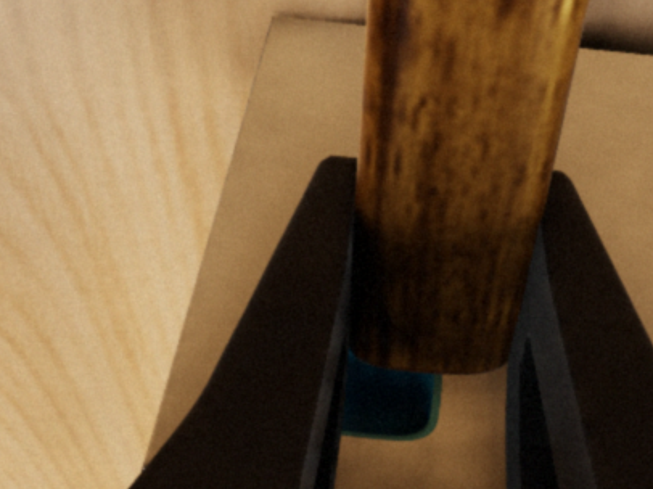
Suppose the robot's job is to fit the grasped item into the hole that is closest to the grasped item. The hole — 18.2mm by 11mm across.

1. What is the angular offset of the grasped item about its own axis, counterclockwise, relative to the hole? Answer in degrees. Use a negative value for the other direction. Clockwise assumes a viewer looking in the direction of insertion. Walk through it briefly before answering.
Across its leading end, its midline runs from (360, 342) to (497, 349)
Matched to the hole, that would run from (360, 337) to (497, 353)
So it's rolled about 4° counterclockwise
=> +4
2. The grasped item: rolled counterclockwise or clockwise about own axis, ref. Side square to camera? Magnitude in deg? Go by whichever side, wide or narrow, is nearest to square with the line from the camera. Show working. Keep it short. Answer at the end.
Across its leading end, its midline runs from (360, 342) to (497, 349)
Square to the camera, that would run from (361, 336) to (496, 354)
So it's rolled about 5° counterclockwise
=> 5 degrees counterclockwise
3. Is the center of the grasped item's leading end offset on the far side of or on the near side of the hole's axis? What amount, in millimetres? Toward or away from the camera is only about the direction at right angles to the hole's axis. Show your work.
Leading end at (428, 345), hole at (351, 387)
Gap along the axis ≈ 10.6 mm
Pushed straight in, it lands at (422, 398)
Its miss has a component of 6.3 px to the near side
Scale that way ≈ 7.72 px/mm
Offset = 6.3 / 7.72 = 0.8 mm
=> 0.8 mm to the near side
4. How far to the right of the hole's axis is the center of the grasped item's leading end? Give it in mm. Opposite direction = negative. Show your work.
Leading end at (428, 345), hole at (351, 387)
Gap along the axis ≈ 10.6 mm
Pushed straight in, it lands at (422, 398)
Its miss has a component of 71.3 px right
Scale that way ≈ 8.94 px/mm
Offset = 71.3 / 8.94 = 8.0 mm
=> +8.0
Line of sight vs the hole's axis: 31 degrees
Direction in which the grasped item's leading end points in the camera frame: [-0.05, 0.63, 0.77]
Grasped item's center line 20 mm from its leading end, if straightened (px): (443, 221)
